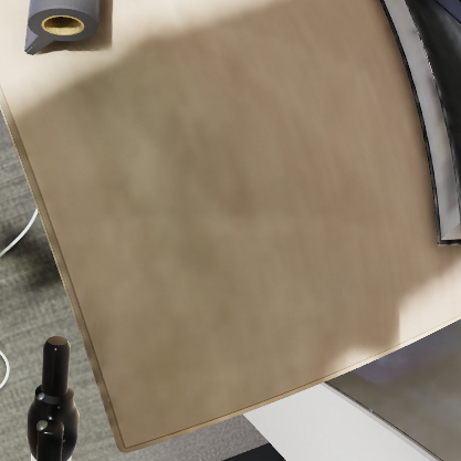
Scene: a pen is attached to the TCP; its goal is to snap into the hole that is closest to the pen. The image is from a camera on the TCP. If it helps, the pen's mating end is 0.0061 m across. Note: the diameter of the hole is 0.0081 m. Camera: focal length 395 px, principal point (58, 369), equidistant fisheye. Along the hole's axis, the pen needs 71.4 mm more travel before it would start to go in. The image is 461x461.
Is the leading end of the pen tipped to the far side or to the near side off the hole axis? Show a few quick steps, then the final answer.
If it were straight, the pen would be seen about 104° from end-on
It's seen about 118° from end-on
Its back end leans 118 - 104 = 14° to the far side, so its leading end points to the near side
So: near side

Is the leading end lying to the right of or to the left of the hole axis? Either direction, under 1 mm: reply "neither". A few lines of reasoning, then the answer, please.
Leading end at (57, 339), hole at (62, 25)
Gap along the axis ≈ 71.4 mm
Pushed straight in, it lands at (77, 28)
Its miss has a component of 14.7 px right
Scale that way ≈ 4.61 px/mm
Offset = 14.7 / 4.61 = 3.2 mm
So: right

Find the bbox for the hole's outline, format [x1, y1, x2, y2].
[43, 16, 81, 34]

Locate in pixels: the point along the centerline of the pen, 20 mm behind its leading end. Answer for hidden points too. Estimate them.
(53, 412)

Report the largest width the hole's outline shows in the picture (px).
38

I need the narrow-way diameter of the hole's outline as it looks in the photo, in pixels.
18

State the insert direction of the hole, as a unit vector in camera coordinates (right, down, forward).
[0.06, -0.95, -0.31]

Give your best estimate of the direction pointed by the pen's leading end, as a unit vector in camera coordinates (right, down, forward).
[0.05, -0.85, -0.53]

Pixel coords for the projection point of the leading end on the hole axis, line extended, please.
(42, 340)

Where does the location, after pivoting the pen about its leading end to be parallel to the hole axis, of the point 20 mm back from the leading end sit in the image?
(52, 423)

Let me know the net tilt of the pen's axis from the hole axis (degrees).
14
